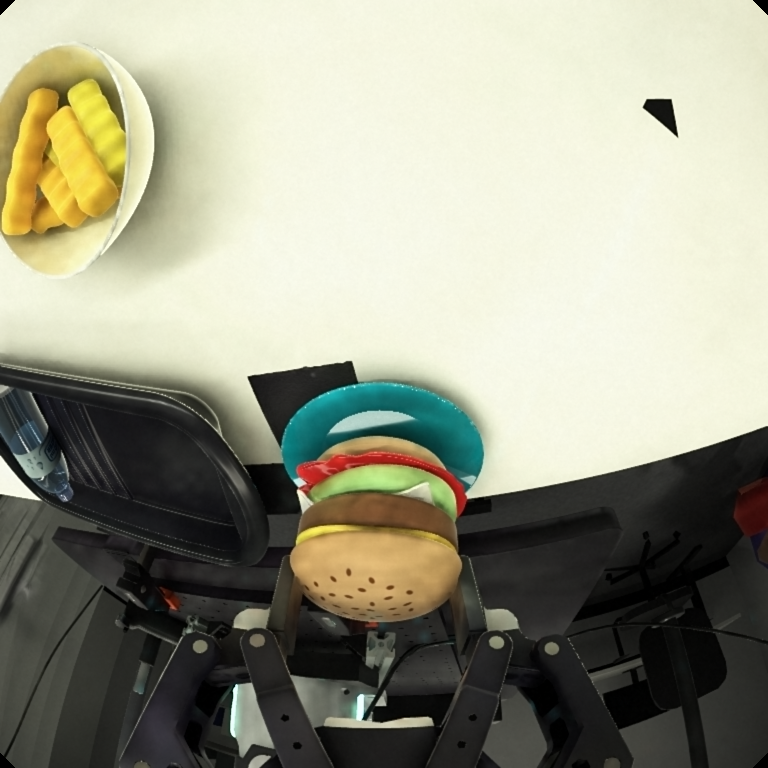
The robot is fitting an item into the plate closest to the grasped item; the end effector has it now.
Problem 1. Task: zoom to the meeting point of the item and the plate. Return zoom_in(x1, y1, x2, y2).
zoom_in(170, 310, 580, 720)
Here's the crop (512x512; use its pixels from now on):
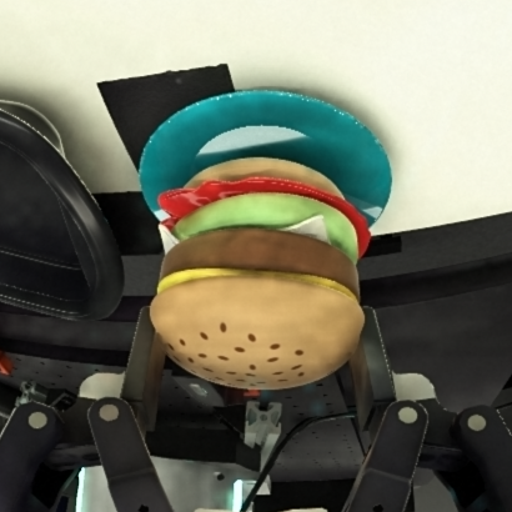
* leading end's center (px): [262, 205]
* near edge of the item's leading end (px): [264, 154]
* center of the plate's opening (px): [265, 194]

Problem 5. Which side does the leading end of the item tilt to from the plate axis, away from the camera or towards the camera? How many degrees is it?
towards, 5°

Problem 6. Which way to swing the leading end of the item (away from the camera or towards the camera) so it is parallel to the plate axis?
away
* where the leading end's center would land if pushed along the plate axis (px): [262, 196]
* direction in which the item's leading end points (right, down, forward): [0.03, -0.66, 0.75]
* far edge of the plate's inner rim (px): [261, 259]
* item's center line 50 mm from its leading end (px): [256, 327]
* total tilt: 5°
